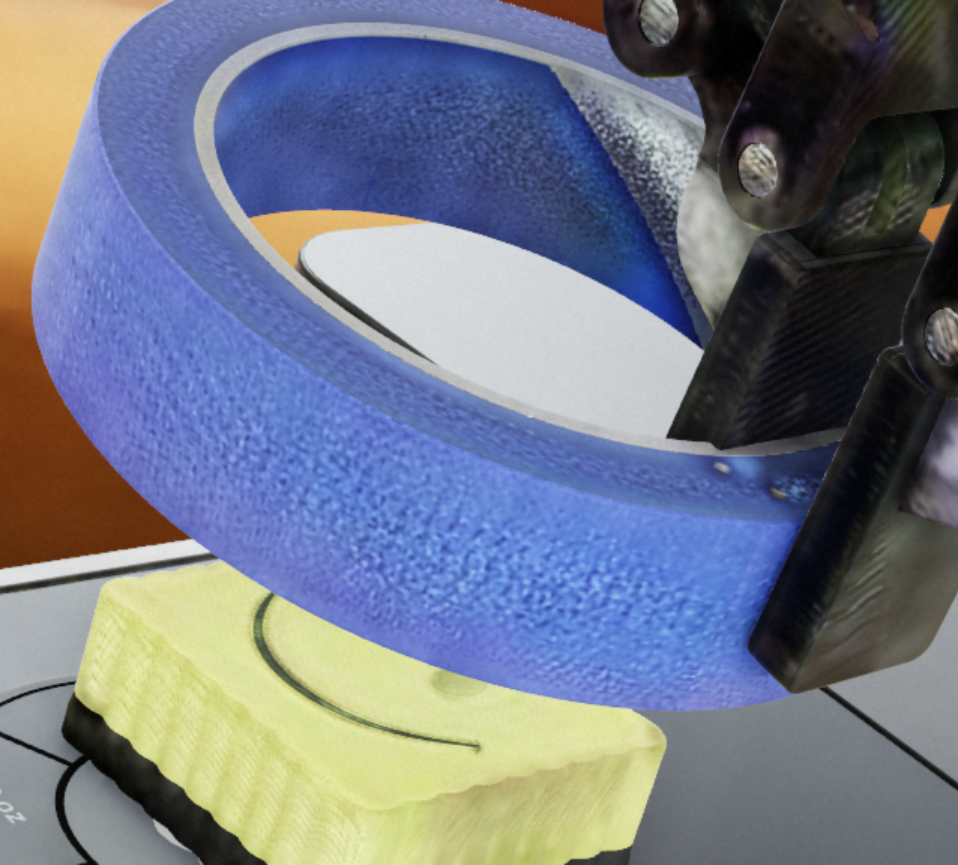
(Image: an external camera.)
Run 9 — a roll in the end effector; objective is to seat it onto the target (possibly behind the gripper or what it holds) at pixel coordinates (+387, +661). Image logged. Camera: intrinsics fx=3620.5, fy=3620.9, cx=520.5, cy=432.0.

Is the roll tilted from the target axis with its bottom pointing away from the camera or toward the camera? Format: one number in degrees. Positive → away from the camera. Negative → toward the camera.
7
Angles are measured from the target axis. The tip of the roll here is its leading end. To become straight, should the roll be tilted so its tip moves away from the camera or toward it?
It should be tilted so its tip moves toward the camera.
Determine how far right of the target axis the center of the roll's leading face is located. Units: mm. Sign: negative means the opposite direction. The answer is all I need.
2.0
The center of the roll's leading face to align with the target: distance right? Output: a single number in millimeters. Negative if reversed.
-2.0
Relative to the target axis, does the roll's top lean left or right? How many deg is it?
right, 5 degrees
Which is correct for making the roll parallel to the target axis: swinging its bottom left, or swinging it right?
right
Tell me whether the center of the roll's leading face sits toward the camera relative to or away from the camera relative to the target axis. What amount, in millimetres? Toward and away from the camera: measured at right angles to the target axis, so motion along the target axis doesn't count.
toward, 5.1 mm
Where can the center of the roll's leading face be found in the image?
[483, 407]
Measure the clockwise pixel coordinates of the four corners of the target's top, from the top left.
[85, 579], [405, 526], [685, 742], [366, 819]
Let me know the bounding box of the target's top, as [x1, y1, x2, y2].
[85, 526, 685, 819]
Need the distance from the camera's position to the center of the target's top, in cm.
42.0 cm
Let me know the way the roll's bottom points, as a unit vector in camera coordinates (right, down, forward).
[-0.34, 0.80, 0.50]
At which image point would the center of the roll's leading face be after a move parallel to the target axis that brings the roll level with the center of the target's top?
[398, 686]
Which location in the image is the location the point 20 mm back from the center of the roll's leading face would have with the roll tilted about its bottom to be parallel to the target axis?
[533, 244]
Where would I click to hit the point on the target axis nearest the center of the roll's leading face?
[471, 384]
